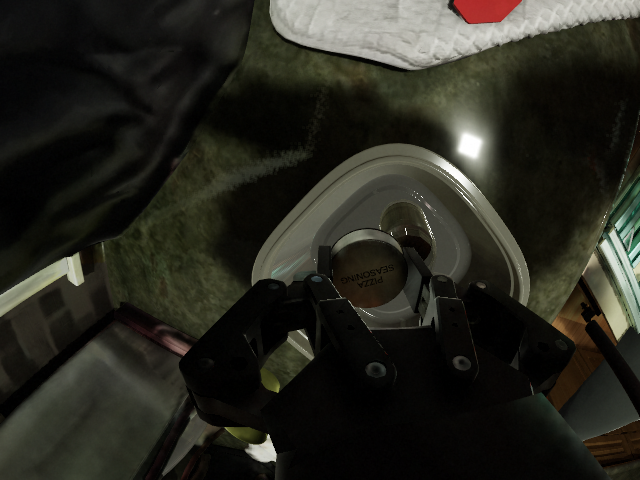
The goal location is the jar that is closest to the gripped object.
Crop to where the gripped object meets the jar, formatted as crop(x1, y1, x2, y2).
crop(240, 120, 470, 350)
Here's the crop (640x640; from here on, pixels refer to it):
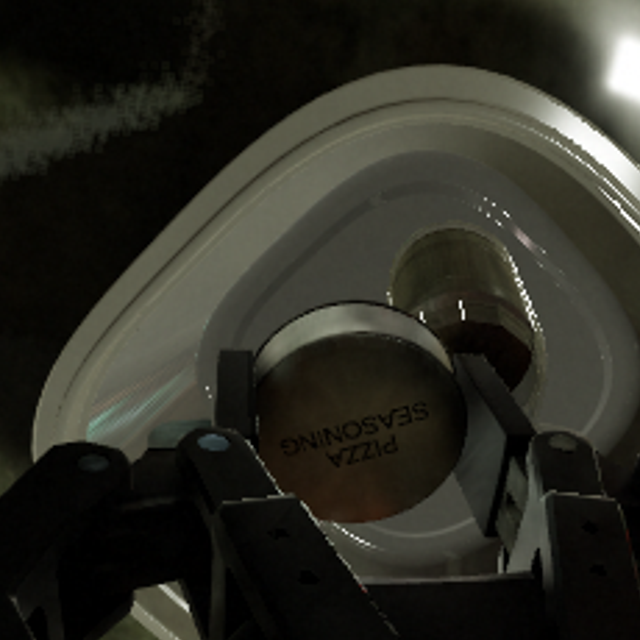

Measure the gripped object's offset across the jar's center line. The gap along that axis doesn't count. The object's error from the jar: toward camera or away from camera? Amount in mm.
Toward camera, 8 mm.

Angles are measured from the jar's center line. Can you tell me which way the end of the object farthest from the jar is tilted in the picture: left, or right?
Right
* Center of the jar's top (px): (468, 390)
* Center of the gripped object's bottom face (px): (351, 398)
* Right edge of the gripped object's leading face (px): (457, 390)
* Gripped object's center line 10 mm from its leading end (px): (355, 424)
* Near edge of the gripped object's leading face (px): (348, 298)
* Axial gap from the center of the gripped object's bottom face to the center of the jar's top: 22 mm
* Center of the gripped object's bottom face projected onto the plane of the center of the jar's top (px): (357, 357)
